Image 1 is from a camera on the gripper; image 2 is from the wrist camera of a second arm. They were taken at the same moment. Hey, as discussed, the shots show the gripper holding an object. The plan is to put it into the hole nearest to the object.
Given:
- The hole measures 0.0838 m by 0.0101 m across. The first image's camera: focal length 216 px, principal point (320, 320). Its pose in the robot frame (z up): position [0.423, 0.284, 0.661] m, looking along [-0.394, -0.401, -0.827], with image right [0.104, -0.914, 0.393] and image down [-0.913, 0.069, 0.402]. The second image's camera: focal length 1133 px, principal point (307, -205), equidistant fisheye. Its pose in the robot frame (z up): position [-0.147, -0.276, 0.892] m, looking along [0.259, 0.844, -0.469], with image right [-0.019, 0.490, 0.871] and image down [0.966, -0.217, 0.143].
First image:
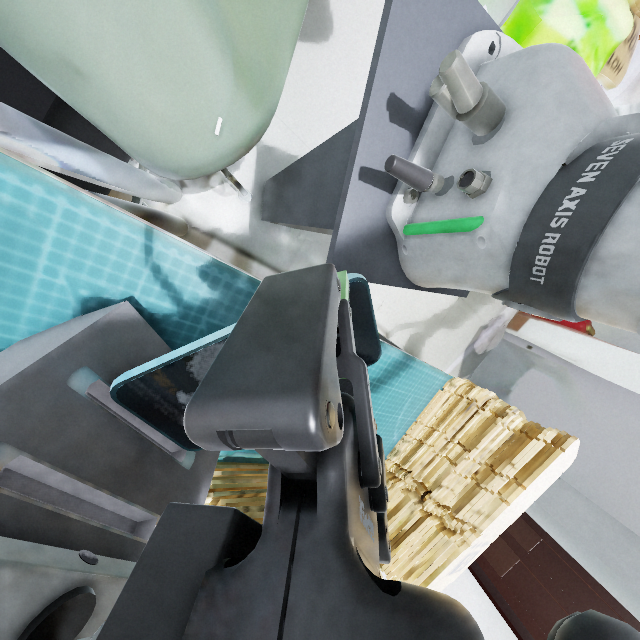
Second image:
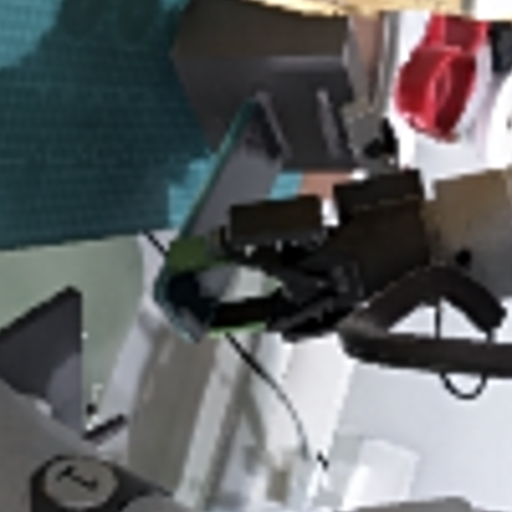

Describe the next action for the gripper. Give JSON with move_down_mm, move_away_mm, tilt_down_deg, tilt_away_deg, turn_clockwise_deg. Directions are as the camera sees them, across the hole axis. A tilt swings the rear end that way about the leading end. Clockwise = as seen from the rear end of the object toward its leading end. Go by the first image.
{"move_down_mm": 0.3, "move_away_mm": -3.6, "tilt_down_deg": 11, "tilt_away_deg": -9, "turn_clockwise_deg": 2}
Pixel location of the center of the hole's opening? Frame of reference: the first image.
(145, 426)
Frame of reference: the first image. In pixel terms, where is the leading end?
(153, 423)
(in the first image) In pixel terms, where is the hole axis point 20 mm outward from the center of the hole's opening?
(172, 418)
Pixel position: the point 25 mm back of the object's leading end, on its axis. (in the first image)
(189, 405)
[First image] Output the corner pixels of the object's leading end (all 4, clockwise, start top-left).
(112, 386), (188, 441), (186, 452), (105, 397)
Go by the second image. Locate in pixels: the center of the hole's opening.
(273, 125)
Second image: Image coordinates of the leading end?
(268, 125)
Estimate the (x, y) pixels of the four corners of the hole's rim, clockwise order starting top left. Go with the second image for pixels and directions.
(254, 90), (267, 90), (292, 156), (279, 156)
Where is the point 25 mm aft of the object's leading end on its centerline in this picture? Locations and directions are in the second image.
(255, 153)
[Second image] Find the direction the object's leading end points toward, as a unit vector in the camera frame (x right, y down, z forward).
[0.36, -0.63, 0.69]
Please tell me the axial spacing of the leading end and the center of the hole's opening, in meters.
0.0024
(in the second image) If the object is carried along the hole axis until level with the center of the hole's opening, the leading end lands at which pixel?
(269, 123)
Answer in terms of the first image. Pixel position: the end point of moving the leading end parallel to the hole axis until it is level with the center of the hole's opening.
(150, 424)
